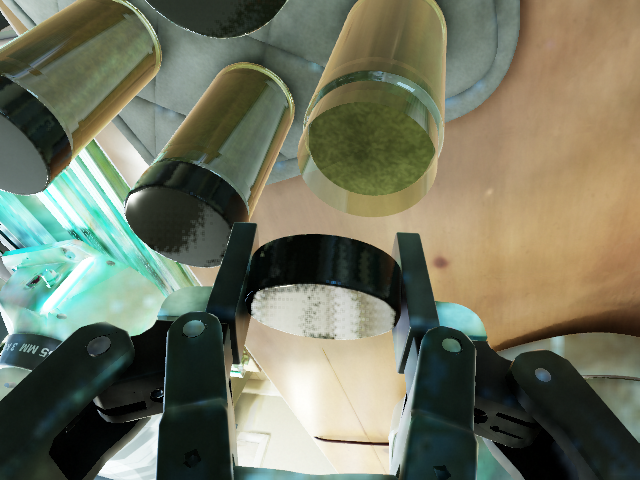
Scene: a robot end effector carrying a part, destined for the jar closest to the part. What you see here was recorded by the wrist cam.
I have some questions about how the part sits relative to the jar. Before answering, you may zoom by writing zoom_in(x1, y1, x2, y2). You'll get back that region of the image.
zoom_in(190, 80, 550, 440)
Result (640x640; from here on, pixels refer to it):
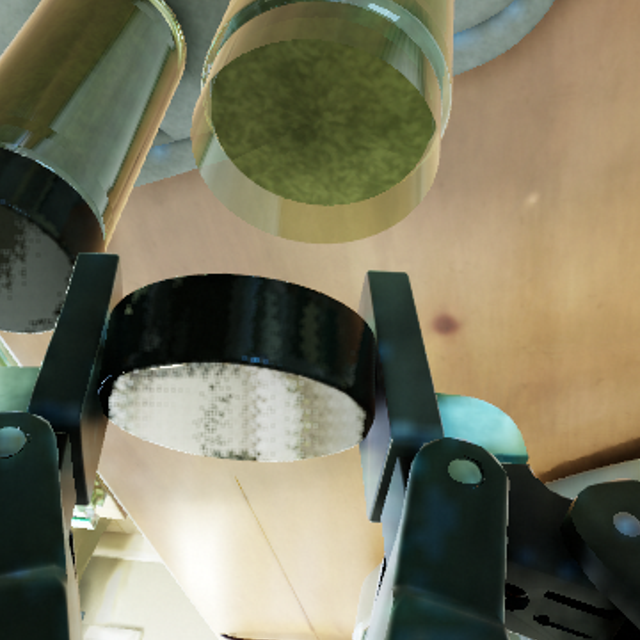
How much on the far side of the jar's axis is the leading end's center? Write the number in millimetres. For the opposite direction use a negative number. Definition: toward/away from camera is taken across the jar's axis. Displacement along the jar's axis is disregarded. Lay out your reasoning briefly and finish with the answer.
Leading end at [241, 341], jar at [318, 121]
Gap along the axis ≈ 30.1 mm
Pushed straight on, it lands at [271, 221]
Its miss has a component of 107.4 px away from the camera
Scale that way ≈ 4.36 px/mm
Offset = 107.4 / 4.36 = 24.6 mm
Final answer: 24.6
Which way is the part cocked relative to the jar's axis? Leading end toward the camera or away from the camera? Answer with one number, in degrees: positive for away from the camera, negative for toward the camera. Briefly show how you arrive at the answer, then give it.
Leading end at [241, 341]
10 mm back along its center line: [235, 397]
If it were straight, that would be at [229, 390]
The difference has a component of 7.4 px away from the camera
At about 3.57 px/mm, that's 7.4 / 3.57 = 2.1 mm
Its back end leans asin(2.1 / 10) = 12° that way, so its leading end points toward the camera
Final answer: -12
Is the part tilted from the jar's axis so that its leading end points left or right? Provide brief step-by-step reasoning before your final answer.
Leading end at [241, 341]
10 mm back along its center line: [235, 397]
If it were straight, that would be at [229, 390]
The difference has a component of 8.0 px right
At about 6.32 px/mm, that's 8.0 / 6.32 = 1.3 mm
Its back end leans asin(1.3 / 10) = 7° that way, so its leading end points left
Final answer: Left
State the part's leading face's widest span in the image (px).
268 px
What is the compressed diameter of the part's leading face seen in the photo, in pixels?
118 px
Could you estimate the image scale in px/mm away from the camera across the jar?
5.0
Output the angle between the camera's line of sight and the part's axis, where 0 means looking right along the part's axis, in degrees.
64 degrees
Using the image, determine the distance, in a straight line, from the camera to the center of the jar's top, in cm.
13.2 cm
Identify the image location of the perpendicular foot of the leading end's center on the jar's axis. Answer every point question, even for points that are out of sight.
[292, 243]
